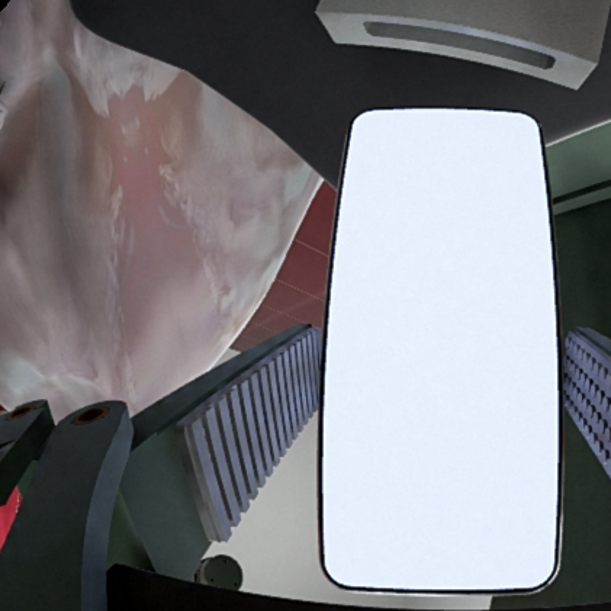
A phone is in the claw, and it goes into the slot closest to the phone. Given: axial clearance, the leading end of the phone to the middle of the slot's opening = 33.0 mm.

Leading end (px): (445,112)
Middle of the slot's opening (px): (458,40)
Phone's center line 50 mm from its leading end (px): (443,221)
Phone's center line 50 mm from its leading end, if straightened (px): (413,235)
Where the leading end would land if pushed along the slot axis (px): (466,41)
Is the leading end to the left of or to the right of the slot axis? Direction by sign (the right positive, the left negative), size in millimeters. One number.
3.1
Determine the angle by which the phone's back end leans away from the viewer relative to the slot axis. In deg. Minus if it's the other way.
-27
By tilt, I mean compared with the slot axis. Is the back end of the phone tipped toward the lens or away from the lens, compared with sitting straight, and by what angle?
Toward the lens, 27°
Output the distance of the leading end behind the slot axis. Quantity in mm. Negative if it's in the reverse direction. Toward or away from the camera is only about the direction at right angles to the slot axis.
-0.6
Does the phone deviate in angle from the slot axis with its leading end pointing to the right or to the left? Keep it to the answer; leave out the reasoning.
Left
